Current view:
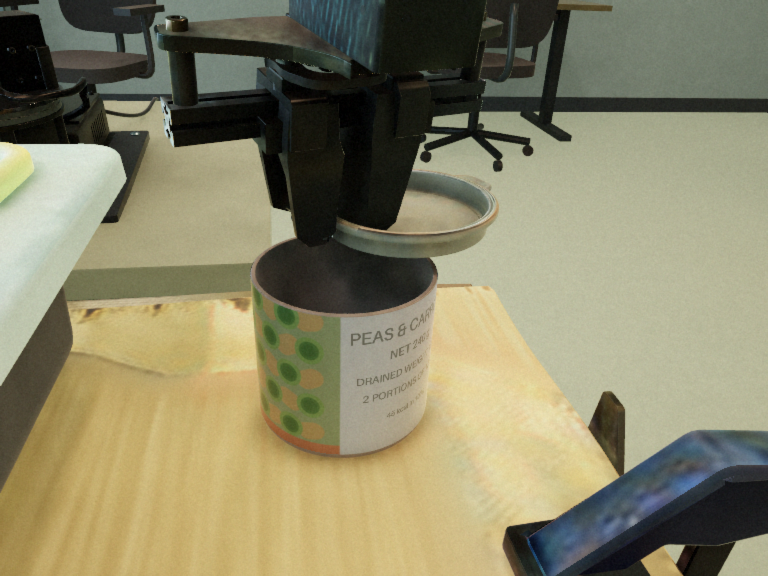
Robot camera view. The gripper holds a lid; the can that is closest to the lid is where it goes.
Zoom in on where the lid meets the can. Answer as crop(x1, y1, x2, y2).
crop(120, 10, 570, 460)
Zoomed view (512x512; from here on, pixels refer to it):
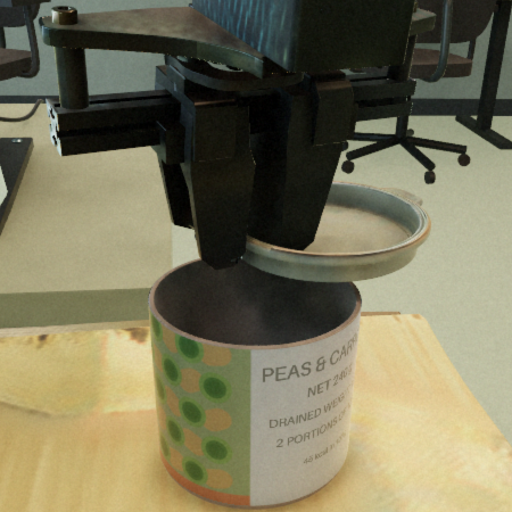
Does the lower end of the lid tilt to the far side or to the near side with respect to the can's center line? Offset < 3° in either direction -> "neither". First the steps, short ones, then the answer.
If it were straight, the lid would be seen about 68° from end-on
It's seen about 67° from end-on
Its top leans 68 - 67 = 1° to the near side, so its lower end points to the far side
Answer: neither
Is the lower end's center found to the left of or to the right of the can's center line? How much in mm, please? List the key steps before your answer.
Lower end at (324, 241), can at (255, 293)
Gap along the axis ≈ 9.4 mm
Pushed straight in, it lands at (322, 268)
Its miss has a component of 65.5 px right
Scale that way ≈ 3.23 px/mm
Offset = 65.5 / 3.23 = 20.3 mm
Answer: Right, 20.3 mm
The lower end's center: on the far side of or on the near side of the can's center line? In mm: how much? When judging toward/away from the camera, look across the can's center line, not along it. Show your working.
Lower end at (324, 241), can at (255, 293)
Gap along the axis ≈ 9.4 mm
Pushed straight in, it lands at (322, 268)
Its miss has a component of 27.4 px to the far side
Scale that way ≈ 1.41 px/mm
Offset = 27.4 / 1.41 = 19.4 mm
Answer: Far side, 19.4 mm
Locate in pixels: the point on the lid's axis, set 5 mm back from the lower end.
(324, 226)
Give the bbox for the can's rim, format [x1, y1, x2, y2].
[153, 253, 355, 344]
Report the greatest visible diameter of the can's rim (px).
202 px
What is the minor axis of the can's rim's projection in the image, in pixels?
92 px
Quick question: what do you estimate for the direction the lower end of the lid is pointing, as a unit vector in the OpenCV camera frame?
[-0.03, 0.87, 0.50]
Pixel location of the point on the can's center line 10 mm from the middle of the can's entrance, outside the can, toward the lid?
(256, 262)
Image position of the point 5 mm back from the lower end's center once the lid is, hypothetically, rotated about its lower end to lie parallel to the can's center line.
(325, 226)
